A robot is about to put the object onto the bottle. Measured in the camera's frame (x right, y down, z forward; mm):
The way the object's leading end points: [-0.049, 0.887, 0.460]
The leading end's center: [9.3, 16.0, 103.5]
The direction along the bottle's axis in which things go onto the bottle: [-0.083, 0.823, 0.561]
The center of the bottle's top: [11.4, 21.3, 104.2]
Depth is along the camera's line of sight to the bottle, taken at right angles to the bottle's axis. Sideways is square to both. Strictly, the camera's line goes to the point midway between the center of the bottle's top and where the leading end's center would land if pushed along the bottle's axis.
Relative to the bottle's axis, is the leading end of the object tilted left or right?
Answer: right
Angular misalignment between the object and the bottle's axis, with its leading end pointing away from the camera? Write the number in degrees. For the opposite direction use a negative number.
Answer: -6
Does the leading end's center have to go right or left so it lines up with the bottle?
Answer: right
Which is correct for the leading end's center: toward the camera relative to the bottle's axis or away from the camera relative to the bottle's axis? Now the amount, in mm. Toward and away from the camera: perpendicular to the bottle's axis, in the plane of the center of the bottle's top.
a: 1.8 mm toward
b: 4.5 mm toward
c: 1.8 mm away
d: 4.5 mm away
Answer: c
